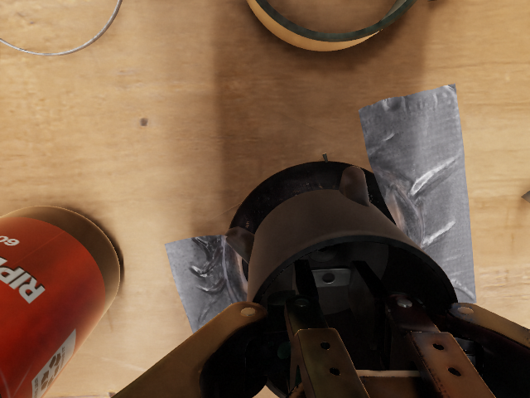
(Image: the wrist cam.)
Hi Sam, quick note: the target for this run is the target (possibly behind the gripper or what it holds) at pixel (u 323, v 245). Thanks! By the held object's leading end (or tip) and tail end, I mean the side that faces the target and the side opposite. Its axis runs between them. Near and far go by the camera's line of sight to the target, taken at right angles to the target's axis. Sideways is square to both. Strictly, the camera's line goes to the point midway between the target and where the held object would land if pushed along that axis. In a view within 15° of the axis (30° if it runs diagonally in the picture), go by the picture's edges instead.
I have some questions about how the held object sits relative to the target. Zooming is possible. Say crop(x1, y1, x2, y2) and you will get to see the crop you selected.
crop(260, 200, 370, 310)
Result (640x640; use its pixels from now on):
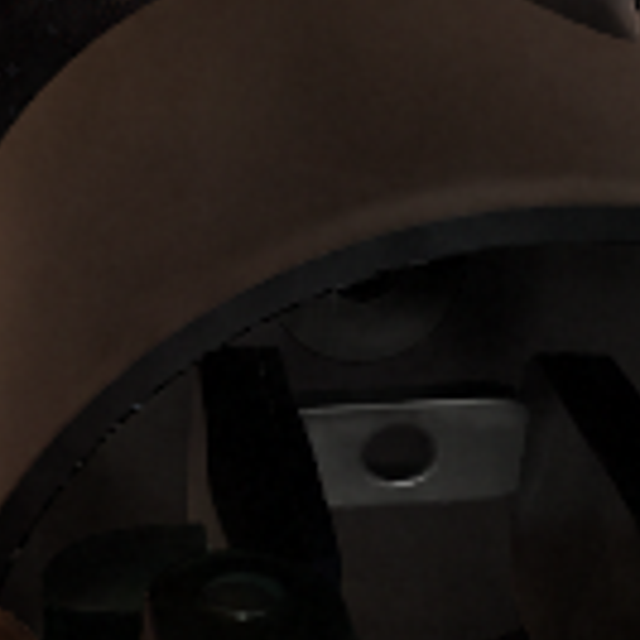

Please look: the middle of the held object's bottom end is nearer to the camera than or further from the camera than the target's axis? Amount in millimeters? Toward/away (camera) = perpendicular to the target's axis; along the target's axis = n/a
further, 5.2 mm

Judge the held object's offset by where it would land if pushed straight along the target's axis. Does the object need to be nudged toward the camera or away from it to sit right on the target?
Toward it

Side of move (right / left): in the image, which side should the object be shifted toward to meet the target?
Right

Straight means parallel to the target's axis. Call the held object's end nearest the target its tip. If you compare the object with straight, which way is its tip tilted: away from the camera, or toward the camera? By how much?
Toward the camera, 5 degrees

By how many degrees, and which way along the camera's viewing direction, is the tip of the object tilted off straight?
5° toward the camera

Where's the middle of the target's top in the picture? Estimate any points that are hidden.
[366, 264]

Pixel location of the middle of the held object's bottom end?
[392, 434]

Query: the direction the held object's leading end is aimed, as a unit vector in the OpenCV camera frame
[0.00, -0.36, 0.93]

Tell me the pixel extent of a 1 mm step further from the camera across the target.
10.1

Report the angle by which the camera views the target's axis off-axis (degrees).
25°

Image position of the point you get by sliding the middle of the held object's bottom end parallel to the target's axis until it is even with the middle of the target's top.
[349, 327]
